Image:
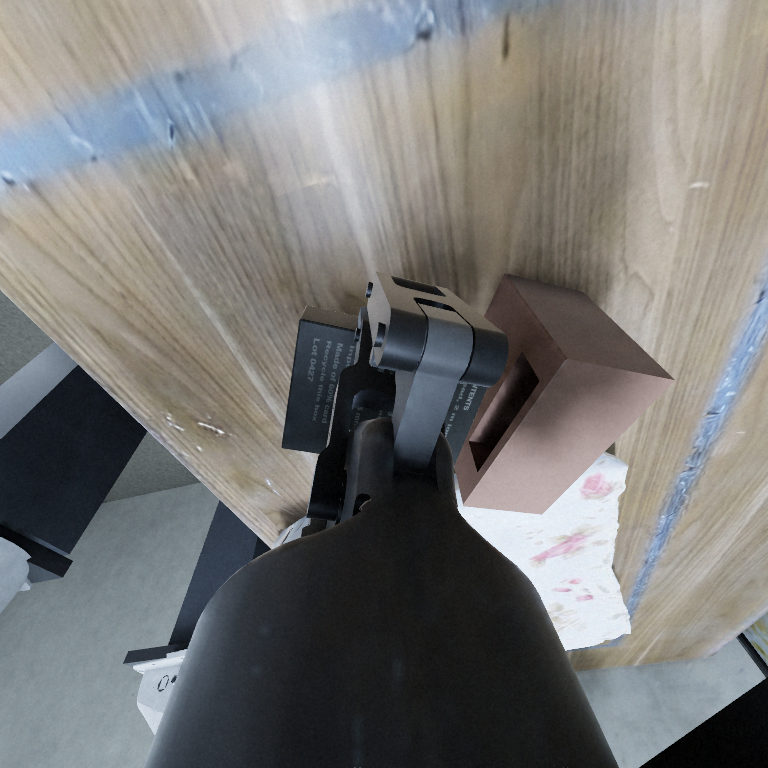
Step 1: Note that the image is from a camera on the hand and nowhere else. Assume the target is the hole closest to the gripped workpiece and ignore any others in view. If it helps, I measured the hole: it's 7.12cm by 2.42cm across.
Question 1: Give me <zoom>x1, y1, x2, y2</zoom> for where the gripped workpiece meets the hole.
<zoom>190, 220, 640, 670</zoom>
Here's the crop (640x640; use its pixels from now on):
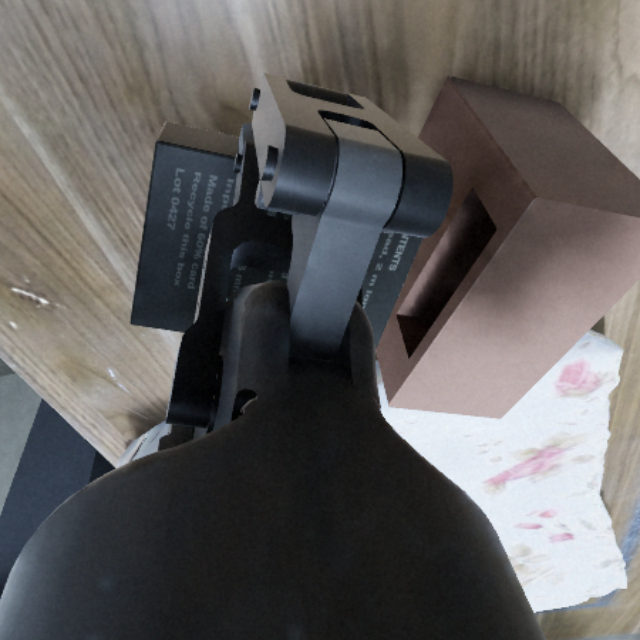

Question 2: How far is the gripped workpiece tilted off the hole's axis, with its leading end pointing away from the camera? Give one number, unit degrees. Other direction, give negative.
-1

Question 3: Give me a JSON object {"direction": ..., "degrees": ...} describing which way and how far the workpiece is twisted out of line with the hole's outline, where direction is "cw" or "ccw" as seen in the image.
{"direction": "ccw", "degrees": 12}

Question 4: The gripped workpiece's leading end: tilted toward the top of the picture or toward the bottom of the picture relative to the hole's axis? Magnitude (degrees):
1° down

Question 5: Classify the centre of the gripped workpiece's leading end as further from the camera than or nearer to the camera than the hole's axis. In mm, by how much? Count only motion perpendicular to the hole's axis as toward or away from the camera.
2.0 mm nearer
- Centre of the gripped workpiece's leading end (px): (394, 271)
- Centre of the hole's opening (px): (438, 278)
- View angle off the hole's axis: 61°
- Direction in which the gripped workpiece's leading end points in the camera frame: [0.97, 0.18, 0.16]
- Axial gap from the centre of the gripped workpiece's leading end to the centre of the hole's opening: 19.4 mm
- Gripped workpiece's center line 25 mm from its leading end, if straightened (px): (331, 261)
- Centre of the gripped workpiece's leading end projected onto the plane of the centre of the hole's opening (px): (441, 278)
